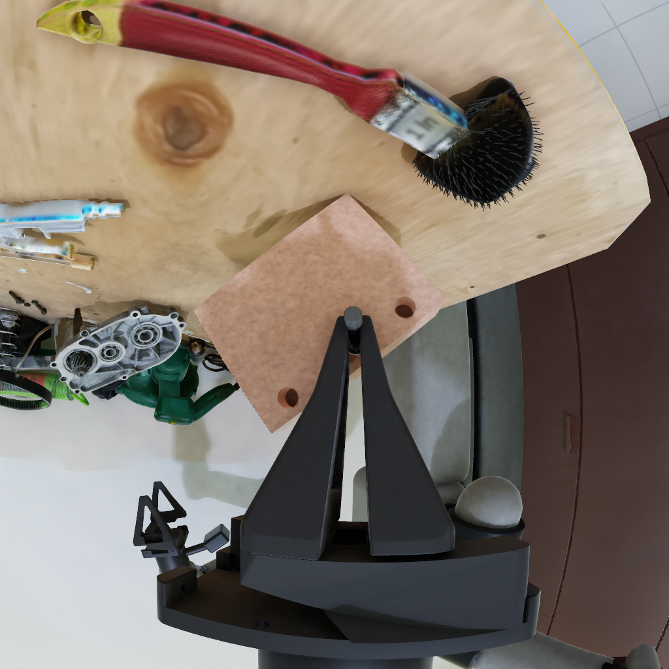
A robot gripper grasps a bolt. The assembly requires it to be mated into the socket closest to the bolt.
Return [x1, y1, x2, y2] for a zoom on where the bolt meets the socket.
[310, 310, 410, 410]
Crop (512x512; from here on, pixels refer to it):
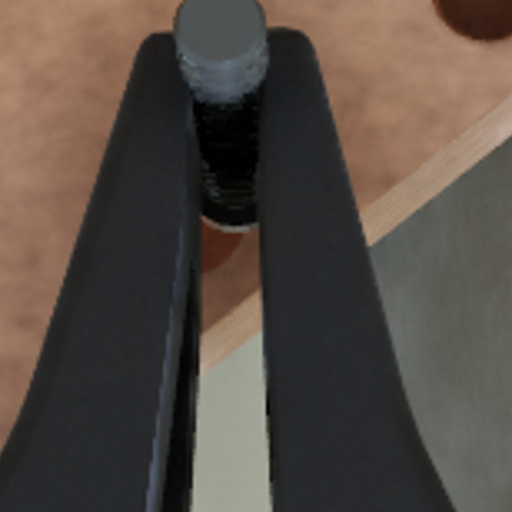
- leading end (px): (237, 187)
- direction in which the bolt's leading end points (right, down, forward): [0.09, 0.28, 0.96]
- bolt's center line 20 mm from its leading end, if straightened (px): (217, 147)
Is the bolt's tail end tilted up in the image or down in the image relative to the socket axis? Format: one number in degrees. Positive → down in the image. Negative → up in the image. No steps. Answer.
-6
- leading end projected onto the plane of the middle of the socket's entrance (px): (246, 207)
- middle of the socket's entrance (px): (188, 218)
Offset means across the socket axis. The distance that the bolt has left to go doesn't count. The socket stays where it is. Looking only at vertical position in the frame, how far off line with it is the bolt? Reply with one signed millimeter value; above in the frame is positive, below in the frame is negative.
+1.0 mm
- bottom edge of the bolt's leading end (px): (237, 236)
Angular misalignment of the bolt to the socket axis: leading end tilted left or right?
left
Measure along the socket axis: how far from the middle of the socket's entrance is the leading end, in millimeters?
Hard to tell from nearly end-on: probably 0 to 16 mm. A side view would settle it.
